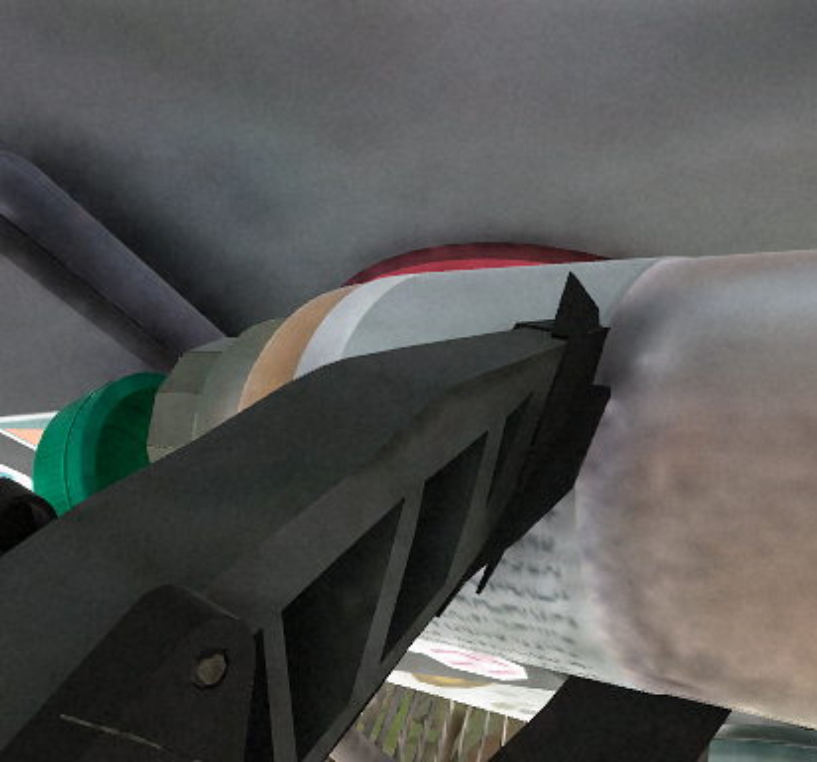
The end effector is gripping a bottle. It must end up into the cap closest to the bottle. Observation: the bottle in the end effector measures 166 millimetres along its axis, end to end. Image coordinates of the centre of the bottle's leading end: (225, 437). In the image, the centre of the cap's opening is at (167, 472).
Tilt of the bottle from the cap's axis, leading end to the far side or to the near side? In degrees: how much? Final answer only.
far side, 5 degrees
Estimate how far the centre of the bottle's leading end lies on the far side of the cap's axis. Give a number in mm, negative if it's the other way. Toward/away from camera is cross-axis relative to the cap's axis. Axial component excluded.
-4.9
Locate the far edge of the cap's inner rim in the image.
(227, 454)
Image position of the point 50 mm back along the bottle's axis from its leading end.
(457, 455)
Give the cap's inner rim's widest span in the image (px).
175 px
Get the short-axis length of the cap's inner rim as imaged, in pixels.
133 px
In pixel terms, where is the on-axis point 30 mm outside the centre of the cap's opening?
(276, 441)
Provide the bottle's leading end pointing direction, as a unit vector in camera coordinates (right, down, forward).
[-0.73, -0.02, 0.68]
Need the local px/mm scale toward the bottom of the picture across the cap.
5.2
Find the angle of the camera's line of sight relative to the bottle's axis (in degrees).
42 degrees
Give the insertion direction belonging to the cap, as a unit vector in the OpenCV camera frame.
[-0.73, 0.24, 0.64]
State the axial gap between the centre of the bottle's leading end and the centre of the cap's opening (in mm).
23.0 mm
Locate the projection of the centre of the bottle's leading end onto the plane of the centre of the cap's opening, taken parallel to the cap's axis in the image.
(144, 461)
